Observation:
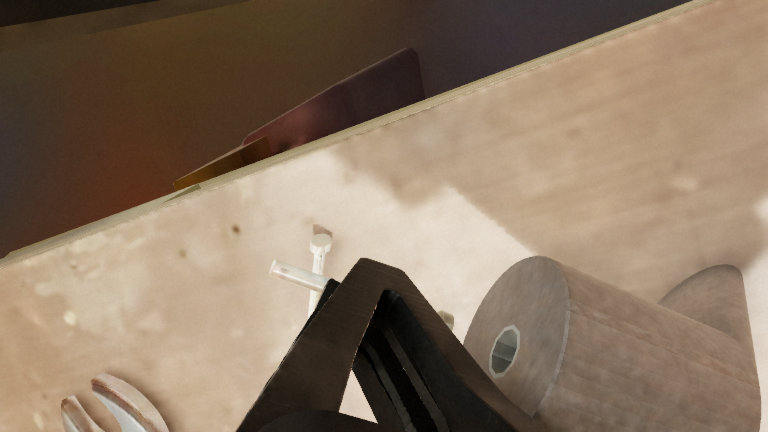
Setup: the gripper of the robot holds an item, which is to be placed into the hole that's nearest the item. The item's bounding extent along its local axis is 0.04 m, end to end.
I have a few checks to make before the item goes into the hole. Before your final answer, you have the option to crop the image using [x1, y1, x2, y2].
[420, 290, 530, 400]
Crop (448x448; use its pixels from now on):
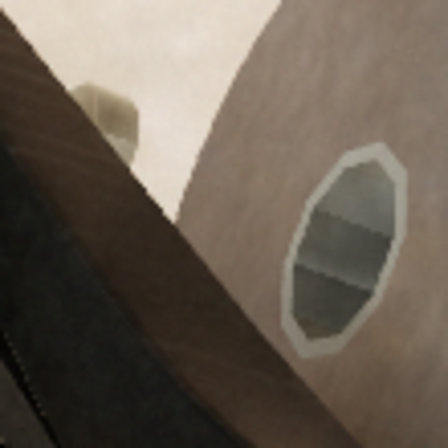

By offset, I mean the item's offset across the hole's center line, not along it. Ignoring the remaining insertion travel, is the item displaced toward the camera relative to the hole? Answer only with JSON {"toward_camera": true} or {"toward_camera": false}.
{"toward_camera": false}
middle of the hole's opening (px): (342, 249)
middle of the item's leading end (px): (113, 156)
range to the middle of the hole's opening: 15.9 cm
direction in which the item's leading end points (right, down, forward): [0.91, 0.35, 0.25]

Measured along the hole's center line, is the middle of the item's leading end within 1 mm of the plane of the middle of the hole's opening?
no
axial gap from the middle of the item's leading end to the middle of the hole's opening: 11.5 mm
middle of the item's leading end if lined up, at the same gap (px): (150, 176)
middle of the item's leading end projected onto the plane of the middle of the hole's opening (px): (298, 227)
